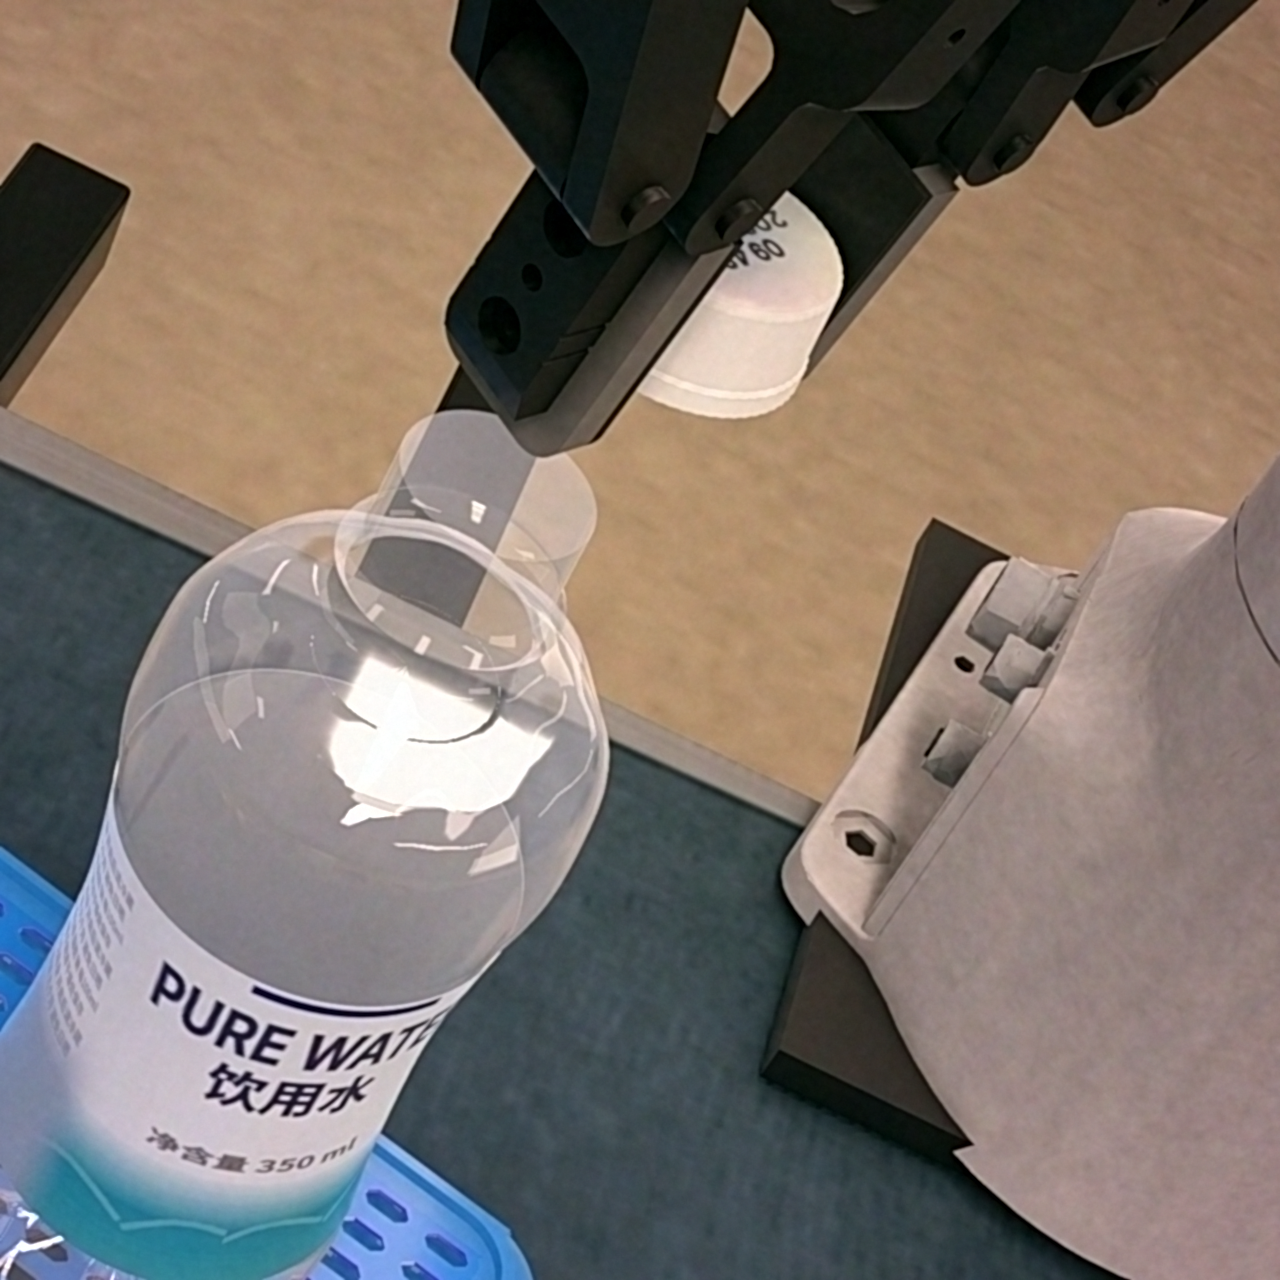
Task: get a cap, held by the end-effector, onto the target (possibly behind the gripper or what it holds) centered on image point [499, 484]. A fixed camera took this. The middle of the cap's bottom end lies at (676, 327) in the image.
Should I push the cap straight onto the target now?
Not yet. Move the cap 9.8 mm left and 5.0 mm to the near side. Then push it straight on.
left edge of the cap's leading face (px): (556, 266)
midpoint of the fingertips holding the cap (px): (644, 325)
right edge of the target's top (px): (593, 533)
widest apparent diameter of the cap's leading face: 268 px
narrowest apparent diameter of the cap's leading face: 147 px
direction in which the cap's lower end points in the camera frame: [-0.37, 0.69, 0.62]
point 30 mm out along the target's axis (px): (594, 297)
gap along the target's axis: 28.2 mm
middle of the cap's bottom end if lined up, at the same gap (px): (588, 309)
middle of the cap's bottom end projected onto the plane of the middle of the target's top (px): (584, 499)
